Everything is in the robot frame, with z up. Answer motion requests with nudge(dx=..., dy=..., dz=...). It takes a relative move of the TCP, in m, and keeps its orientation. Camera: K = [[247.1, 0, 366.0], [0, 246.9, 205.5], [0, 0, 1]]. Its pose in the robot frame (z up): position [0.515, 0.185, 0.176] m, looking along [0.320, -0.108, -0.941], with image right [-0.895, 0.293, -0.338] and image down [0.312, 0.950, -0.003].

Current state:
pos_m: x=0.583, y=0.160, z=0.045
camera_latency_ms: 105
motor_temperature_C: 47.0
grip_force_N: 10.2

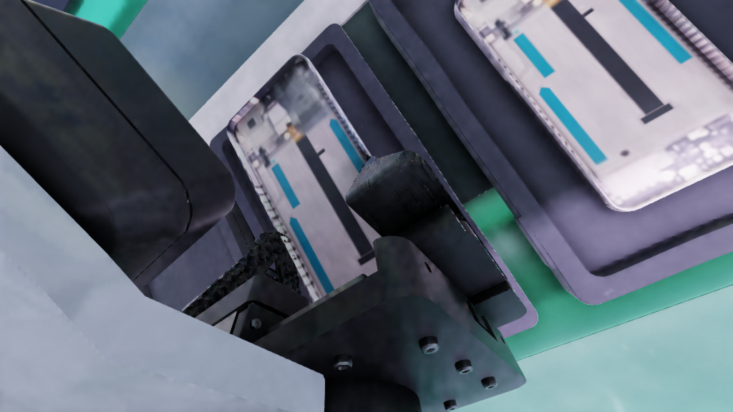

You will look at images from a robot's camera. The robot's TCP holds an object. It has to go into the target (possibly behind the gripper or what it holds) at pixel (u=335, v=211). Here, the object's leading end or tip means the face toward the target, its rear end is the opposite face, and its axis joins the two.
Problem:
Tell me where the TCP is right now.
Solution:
x=0.583, y=0.160, z=0.045

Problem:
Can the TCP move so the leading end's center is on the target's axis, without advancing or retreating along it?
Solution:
nudge(dx=0.014, dy=0.006, dz=0.000)

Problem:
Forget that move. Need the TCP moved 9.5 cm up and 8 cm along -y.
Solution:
nudge(dx=0.000, dy=-0.080, dz=0.095)
